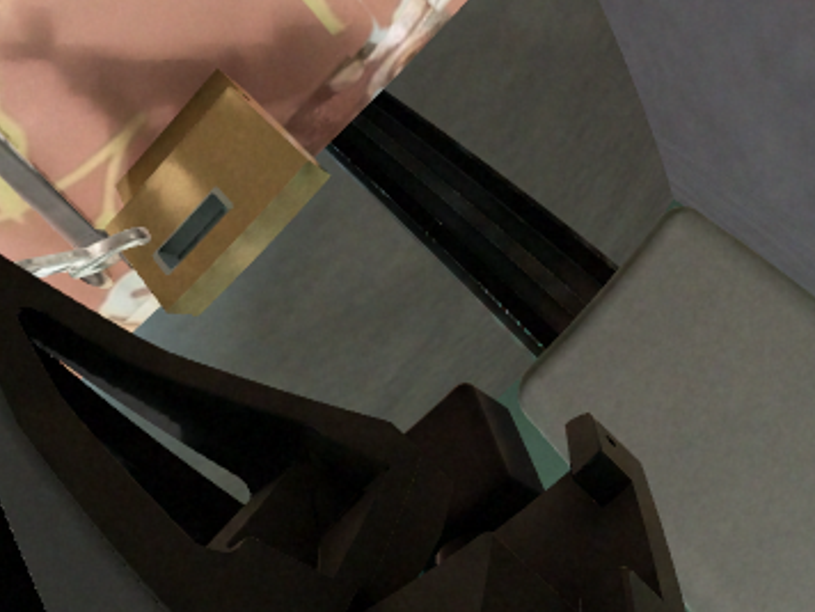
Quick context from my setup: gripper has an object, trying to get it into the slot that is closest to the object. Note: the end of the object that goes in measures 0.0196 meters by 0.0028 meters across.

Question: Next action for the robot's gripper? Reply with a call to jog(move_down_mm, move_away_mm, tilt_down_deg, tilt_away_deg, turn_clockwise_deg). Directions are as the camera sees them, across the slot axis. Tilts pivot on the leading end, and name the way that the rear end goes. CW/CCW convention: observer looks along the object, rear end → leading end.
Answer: jog(-8.1, 4.1, -14, 6, -16)

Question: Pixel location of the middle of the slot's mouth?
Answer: (191, 231)

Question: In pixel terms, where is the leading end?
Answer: (130, 247)

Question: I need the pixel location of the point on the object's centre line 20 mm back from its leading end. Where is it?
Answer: (80, 258)

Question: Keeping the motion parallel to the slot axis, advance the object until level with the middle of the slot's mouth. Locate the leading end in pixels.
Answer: (196, 262)

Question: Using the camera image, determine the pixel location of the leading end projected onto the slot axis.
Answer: (126, 211)

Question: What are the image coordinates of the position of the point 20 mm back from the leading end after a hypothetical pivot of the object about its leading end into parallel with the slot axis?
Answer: (77, 234)
